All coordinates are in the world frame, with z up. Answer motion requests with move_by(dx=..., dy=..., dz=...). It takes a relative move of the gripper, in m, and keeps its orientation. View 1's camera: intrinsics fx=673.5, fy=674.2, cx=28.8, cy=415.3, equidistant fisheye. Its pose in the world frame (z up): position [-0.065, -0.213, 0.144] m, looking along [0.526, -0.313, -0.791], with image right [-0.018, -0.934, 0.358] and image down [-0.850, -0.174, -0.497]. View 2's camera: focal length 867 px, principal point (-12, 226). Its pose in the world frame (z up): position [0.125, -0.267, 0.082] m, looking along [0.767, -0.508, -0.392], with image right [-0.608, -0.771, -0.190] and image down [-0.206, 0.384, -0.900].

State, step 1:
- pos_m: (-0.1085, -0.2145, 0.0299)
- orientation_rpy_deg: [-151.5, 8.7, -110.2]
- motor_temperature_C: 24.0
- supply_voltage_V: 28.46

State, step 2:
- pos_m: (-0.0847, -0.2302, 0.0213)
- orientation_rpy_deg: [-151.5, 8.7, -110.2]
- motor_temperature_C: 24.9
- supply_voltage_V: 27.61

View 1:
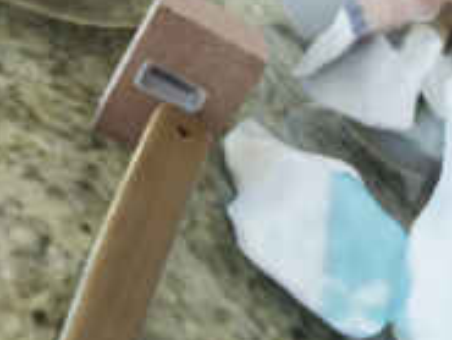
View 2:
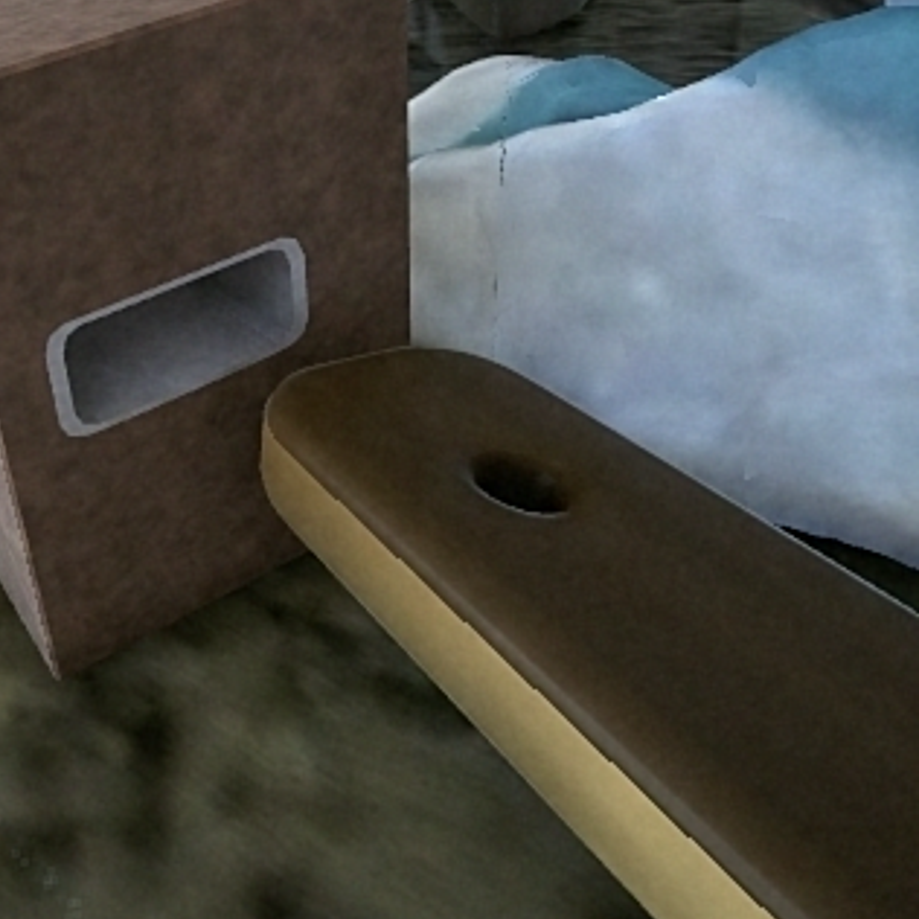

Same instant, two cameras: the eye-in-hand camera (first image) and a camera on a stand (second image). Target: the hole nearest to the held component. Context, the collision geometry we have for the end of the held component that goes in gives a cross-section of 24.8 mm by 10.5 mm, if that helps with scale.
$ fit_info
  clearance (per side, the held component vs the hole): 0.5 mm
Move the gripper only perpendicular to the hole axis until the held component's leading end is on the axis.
move_by(dx=0.0030, dy=0.0102, dz=0.0063)
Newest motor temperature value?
24.9 C
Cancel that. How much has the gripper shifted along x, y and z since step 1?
(0.0238, -0.0157, -0.0086)
